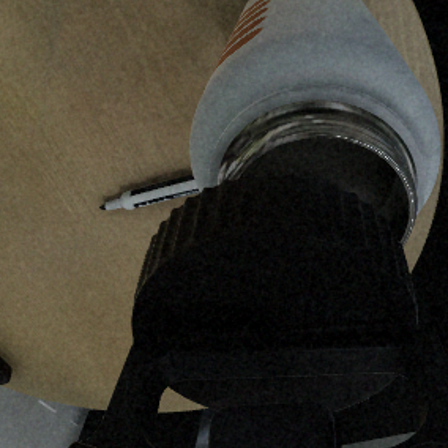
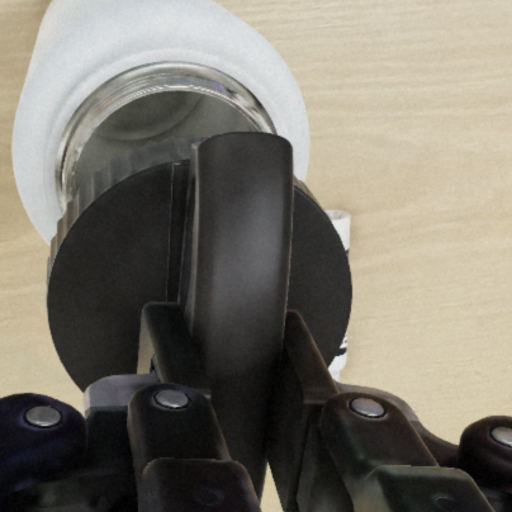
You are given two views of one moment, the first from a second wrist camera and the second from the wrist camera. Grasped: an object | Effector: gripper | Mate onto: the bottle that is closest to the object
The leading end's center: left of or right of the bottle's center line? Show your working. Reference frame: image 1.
Leading end at x=275, y=286, bottle at x=319, y=219
Gap along the axis ≈ 25.3 mm
Pushed straight on, it lands at x=278, y=227
Its miss has a component of 41.1 px left
Scale that way ≈ 3.38 px/mm
Offset = 41.1 / 3.38 = 12.2 mm
Answer: Left
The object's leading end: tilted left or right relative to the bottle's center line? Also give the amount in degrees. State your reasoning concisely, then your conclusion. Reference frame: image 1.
Leading end at x=275, y=286
30 mm back along its center line: x=274, y=382
If it were straight, that would be at x=271, y=383
The difference has a component of 2.9 px right
At about 4.52 px/mm, that's 2.9 / 4.52 = 0.6 mm
Its tail end leans asin(0.6 / 30) = 1° that way, so its leading end points left
Answer: 1° left
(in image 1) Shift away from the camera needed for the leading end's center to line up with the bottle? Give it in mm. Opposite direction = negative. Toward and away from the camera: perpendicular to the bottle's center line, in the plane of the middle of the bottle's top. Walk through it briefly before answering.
Image 1: leading end at x=275, y=286, bottle at x=319, y=219
Image 2: leading end at x=190, y=273, bottle at x=174, y=192
Let g be the gap along the axis, d the offset away from image 1's camera, and s the offset to the right in image 1
s ≈ -12.2 mm
In image 1 it looks 16.8 mm out along the axis: 0.6 g + 0.8 d + 0.06 s = 16.8
In image 2 it looks -2.9 mm across the axis (right is positive): 0.89 d + 0.45 s = -2.9
Solving: g = 25.3 mm, d = 2.9 mm
Answer: -2.9
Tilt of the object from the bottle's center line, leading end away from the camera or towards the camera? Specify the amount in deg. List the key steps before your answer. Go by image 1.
If it were straight, the object would be seen about 45° from end-on
It's seen about 44° from end-on
Its tail end leans 45 - 44 = 1° towards the camera, so its leading end points away from the camera
Answer: 1° away
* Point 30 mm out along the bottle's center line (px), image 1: x=323, y=291
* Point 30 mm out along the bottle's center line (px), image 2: x=188, y=231
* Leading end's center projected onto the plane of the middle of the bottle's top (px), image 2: x=178, y=236
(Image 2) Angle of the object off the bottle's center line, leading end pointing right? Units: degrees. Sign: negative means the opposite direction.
0
